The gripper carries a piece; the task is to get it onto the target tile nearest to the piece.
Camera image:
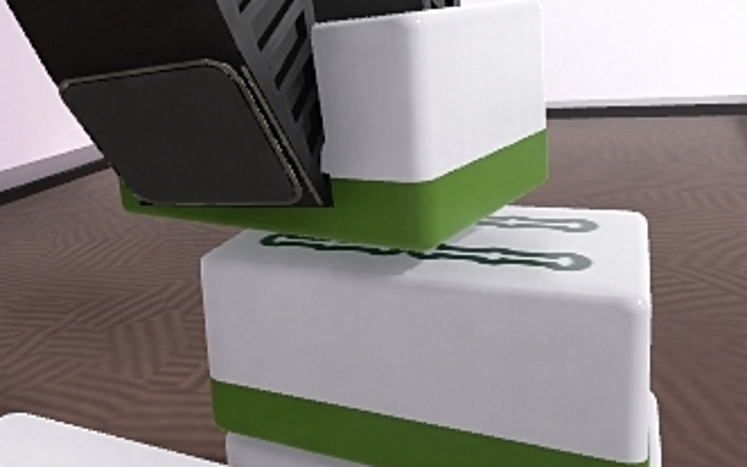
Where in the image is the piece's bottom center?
(321, 200)
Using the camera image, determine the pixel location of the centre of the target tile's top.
(421, 232)
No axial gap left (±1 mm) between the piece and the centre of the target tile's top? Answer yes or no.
no
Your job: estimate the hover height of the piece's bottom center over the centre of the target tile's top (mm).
3.4
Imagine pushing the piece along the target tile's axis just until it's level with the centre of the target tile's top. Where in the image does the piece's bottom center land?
(323, 222)
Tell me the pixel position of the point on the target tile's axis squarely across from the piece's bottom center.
(421, 207)
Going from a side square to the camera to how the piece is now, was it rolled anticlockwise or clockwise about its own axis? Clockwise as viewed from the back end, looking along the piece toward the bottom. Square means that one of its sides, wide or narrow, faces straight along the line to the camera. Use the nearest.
clockwise
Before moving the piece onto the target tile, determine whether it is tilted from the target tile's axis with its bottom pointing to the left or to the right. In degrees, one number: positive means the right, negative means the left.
1
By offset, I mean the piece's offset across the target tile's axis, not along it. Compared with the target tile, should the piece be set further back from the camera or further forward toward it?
Further forward
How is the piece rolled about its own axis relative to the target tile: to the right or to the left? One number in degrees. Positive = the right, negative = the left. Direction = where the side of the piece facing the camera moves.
-14
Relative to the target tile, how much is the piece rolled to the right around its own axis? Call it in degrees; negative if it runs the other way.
-14
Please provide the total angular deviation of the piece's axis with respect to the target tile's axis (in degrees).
1
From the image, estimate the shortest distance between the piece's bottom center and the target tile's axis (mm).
14.3
